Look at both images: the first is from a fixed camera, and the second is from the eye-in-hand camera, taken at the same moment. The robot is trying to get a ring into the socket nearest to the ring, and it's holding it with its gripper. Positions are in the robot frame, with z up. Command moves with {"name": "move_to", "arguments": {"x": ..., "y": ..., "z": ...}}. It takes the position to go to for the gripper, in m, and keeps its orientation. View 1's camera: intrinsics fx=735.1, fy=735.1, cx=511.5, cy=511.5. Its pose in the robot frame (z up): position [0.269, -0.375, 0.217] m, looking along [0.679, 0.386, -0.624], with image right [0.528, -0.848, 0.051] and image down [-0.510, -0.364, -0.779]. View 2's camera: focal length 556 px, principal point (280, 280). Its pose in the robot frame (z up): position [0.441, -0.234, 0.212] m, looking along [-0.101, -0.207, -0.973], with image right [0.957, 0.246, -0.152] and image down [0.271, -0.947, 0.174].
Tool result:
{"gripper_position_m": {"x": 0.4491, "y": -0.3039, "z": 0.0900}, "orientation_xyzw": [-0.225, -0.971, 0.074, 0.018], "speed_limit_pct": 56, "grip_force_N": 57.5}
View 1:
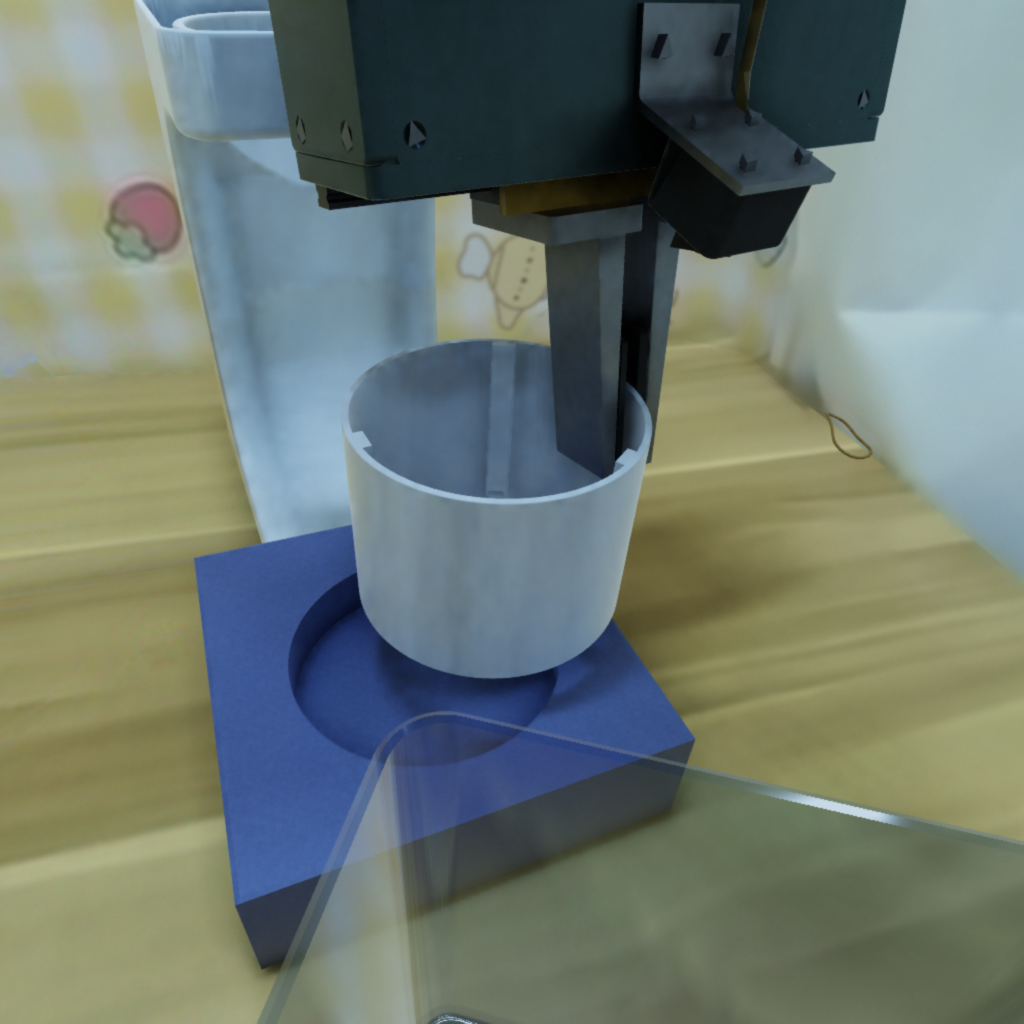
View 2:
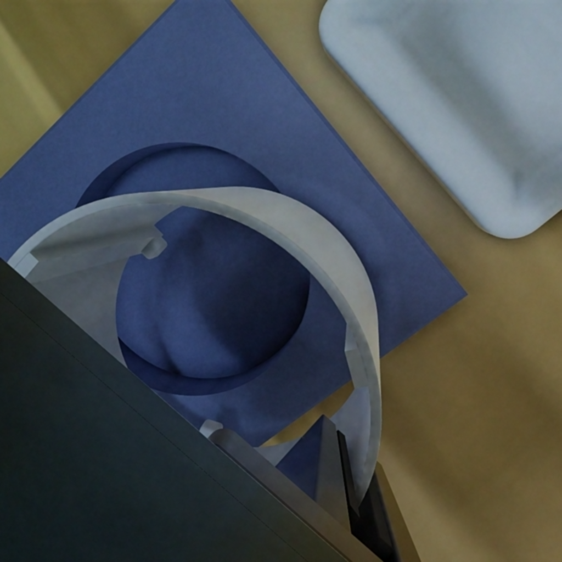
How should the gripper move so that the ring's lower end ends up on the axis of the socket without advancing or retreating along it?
{"name": "move_to", "arguments": {"x": 0.4243, "y": -0.2972, "z": 0.0900}}
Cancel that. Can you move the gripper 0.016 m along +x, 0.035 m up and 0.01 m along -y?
{"name": "move_to", "arguments": {"x": 0.4651, "y": -0.3139, "z": 0.1250}}
